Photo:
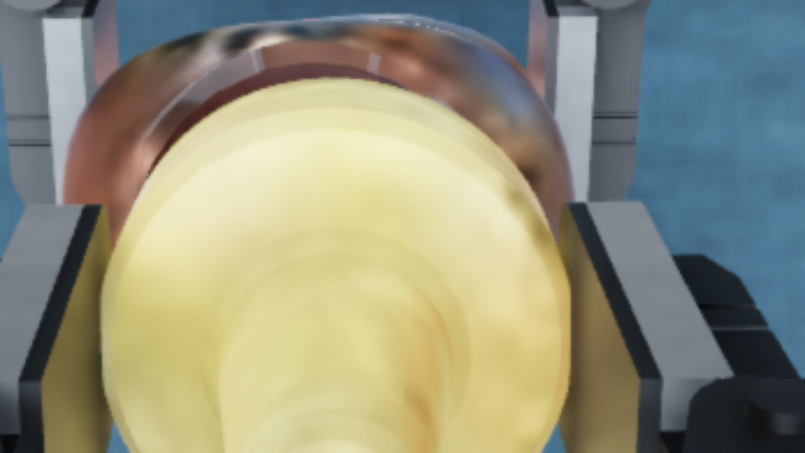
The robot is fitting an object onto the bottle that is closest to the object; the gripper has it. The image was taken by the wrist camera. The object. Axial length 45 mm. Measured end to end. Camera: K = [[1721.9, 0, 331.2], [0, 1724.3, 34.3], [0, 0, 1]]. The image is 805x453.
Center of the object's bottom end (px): x=335, y=294
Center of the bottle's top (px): x=316, y=251
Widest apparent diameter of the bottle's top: 373 px
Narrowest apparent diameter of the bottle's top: 364 px
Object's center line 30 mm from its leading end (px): x=335, y=411
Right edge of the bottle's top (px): x=502, y=251
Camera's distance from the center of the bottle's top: 17.1 cm
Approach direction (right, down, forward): [0.00, 0.01, 1.00]
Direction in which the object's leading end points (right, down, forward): [0.00, -0.15, 0.99]
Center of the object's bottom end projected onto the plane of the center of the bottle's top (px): x=335, y=283

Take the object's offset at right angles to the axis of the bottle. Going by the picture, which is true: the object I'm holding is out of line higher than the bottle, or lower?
lower

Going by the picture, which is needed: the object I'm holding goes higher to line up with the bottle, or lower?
higher

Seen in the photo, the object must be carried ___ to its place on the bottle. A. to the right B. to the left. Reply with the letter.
B

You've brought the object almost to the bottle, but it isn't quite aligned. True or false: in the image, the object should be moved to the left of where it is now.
True

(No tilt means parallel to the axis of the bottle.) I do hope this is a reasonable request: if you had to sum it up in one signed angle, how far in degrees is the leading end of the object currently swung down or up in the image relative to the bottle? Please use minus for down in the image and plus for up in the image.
+9°
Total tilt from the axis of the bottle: 9°
